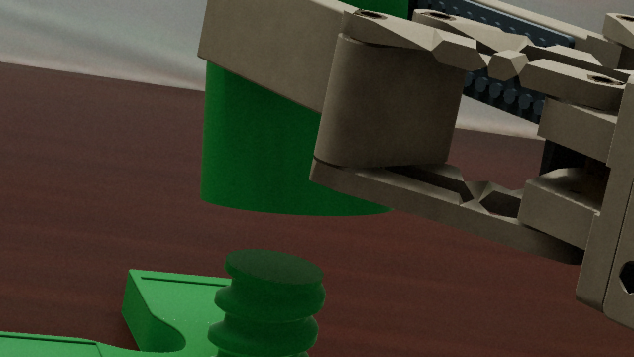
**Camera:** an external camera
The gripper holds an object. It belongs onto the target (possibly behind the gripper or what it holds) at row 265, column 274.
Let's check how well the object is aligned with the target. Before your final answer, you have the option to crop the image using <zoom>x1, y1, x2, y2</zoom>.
<zoom>130, 77, 410, 357</zoom>
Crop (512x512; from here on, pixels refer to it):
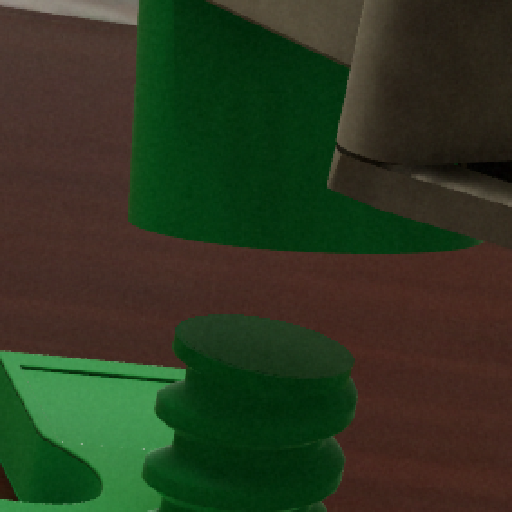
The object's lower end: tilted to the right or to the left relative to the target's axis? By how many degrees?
right, 8°
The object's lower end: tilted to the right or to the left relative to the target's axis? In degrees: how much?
right, 8°
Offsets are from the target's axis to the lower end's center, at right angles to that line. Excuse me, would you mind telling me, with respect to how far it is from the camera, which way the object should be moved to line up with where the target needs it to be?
Farther from the camera
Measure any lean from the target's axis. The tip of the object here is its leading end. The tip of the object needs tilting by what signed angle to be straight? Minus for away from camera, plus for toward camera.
-8°
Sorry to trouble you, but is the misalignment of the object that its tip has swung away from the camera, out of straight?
No
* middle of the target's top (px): x=264, y=344
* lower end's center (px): x=307, y=227
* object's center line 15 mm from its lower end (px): x=314, y=100
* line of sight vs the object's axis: 82°
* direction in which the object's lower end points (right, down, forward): [-0.06, 0.99, 0.12]
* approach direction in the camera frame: [-0.19, 0.95, 0.26]
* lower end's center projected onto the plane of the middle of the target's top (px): x=282, y=351
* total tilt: 12°
